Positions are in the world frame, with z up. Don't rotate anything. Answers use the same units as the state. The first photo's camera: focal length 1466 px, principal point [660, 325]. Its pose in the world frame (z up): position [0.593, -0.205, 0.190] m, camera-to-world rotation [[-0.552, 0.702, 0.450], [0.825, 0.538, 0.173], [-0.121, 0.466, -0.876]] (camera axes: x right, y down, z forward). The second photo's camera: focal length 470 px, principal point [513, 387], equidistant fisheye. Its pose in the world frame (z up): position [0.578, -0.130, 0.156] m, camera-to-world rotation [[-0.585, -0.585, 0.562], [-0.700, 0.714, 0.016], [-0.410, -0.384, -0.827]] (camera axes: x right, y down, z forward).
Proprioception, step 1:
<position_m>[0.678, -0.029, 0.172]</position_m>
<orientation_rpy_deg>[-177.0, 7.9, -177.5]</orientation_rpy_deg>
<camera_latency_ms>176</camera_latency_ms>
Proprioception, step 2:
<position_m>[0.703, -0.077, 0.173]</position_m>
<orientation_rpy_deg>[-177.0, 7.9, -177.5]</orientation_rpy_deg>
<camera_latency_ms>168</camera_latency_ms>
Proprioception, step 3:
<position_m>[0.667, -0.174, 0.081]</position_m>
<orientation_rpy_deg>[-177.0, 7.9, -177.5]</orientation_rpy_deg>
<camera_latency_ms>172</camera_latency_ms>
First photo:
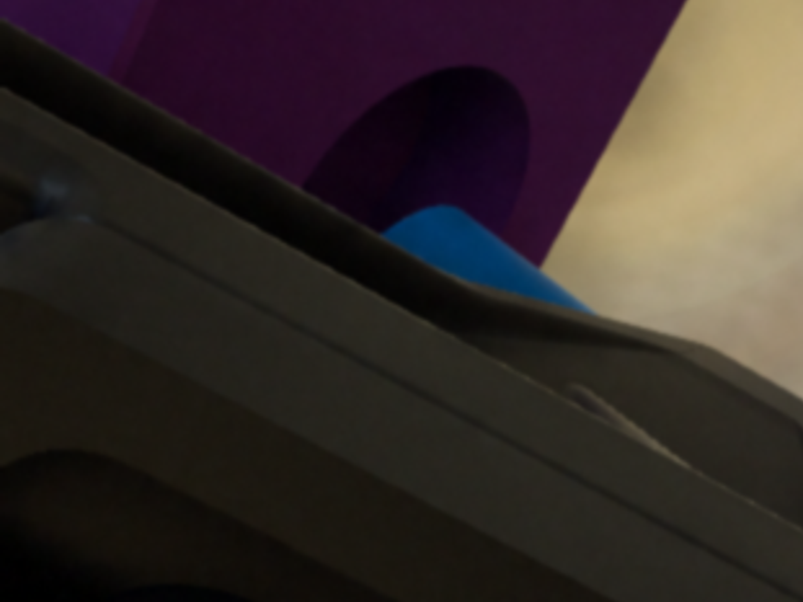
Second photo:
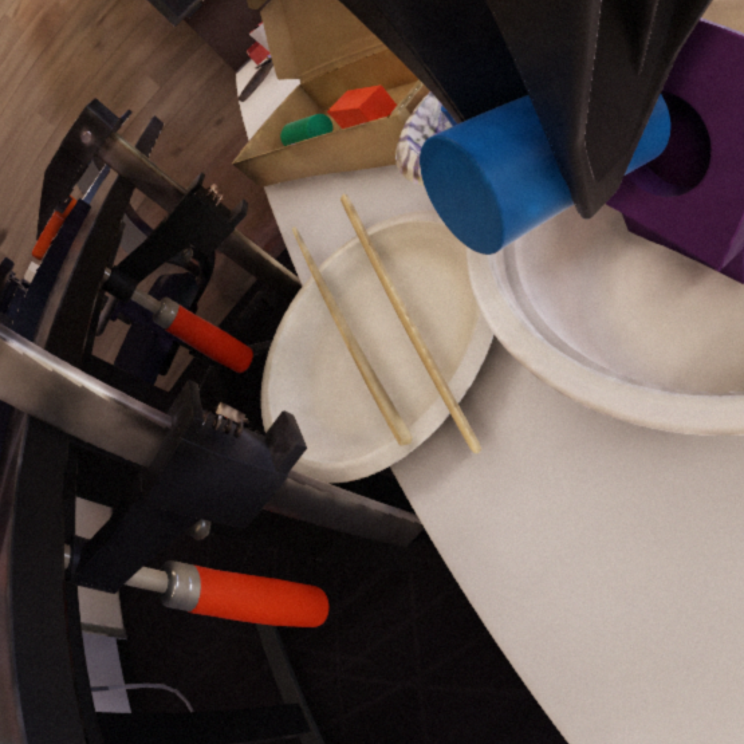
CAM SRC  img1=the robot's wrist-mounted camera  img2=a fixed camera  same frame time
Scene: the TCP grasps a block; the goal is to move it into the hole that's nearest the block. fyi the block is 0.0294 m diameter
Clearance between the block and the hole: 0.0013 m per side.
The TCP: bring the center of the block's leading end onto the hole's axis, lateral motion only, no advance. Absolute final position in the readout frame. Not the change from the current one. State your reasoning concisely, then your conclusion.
Now at [0.667, -0.174, 0.081]
Move by [-0.008, 0.002, -0.007]
x: 0.667 - 0.008 = 0.659
y: -0.174 + 0.002 = -0.172
z: 0.081 - 0.007 = 0.074
So: [0.659, -0.172, 0.074]

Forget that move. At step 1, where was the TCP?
[0.678, -0.029, 0.172]

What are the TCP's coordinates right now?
[0.667, -0.174, 0.081]
